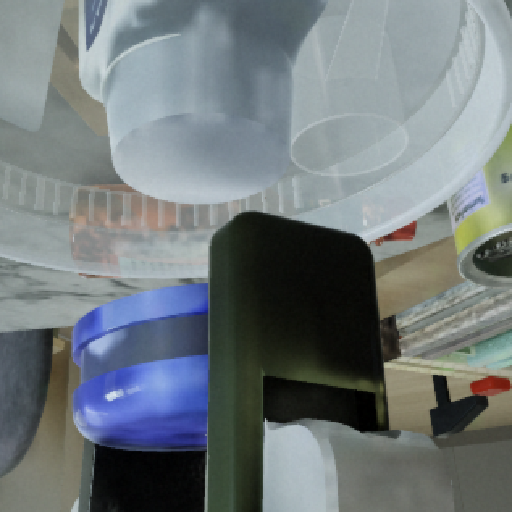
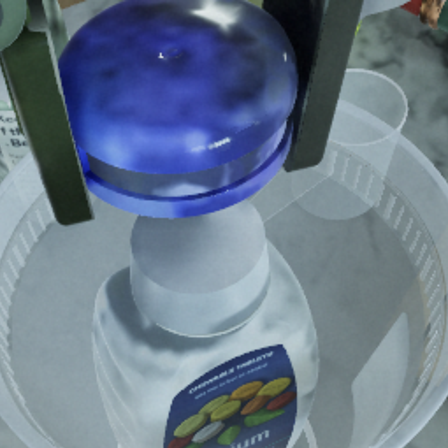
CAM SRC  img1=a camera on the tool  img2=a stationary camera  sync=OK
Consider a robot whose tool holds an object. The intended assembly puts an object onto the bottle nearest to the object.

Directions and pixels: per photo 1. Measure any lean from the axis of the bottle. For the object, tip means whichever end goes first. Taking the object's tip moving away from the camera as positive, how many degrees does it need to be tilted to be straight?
3°
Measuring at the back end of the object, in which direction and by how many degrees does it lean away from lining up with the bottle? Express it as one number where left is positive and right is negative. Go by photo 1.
-3°
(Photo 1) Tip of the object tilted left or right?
Left
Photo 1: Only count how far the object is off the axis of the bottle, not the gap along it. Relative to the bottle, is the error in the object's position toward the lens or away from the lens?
Toward the lens
